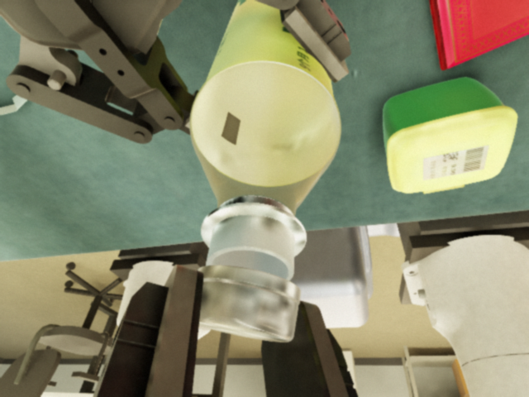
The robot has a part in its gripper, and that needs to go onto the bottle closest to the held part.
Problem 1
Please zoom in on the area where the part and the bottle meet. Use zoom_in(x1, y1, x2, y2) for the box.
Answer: zoom_in(170, 200, 350, 380)
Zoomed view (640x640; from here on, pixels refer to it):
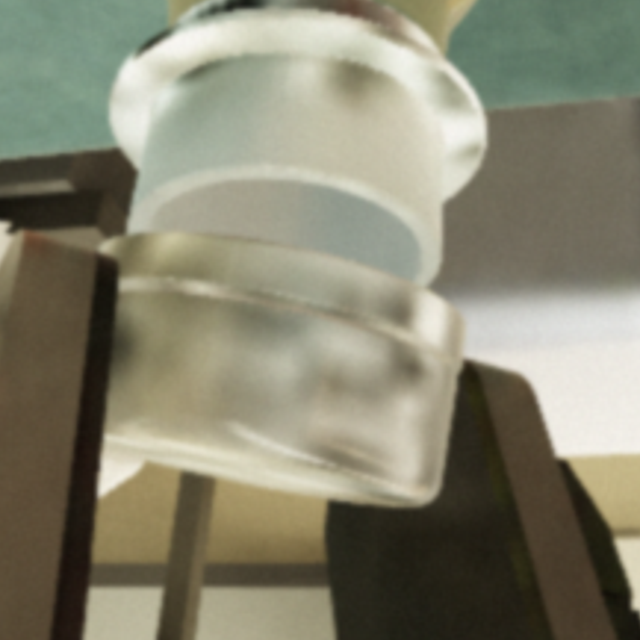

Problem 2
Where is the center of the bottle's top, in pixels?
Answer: (283, 255)

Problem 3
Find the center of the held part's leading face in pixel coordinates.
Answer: (280, 293)

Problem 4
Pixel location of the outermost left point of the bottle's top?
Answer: (124, 239)

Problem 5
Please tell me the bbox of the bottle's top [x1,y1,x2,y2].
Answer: [126, 171, 441, 321]

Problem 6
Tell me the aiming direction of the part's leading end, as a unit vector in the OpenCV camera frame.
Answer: [0.18, -0.86, 0.48]

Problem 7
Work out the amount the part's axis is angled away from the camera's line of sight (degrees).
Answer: 77 degrees

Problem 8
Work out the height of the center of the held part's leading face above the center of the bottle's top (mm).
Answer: 4 mm

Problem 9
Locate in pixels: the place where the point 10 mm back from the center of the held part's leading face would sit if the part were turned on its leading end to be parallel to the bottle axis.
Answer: (266, 429)

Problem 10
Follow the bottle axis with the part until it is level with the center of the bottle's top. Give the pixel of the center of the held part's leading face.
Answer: (285, 244)

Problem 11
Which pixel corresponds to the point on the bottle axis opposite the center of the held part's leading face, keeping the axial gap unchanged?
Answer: (278, 303)

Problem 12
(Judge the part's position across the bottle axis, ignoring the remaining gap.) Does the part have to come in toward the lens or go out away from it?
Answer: out

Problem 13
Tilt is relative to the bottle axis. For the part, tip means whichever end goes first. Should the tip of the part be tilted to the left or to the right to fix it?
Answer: The tip should be tilted to the left.

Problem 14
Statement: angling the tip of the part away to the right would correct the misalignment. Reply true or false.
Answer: false

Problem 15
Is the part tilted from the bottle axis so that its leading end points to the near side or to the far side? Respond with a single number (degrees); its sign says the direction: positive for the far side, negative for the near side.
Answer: -12

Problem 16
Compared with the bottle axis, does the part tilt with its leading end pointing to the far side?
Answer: No
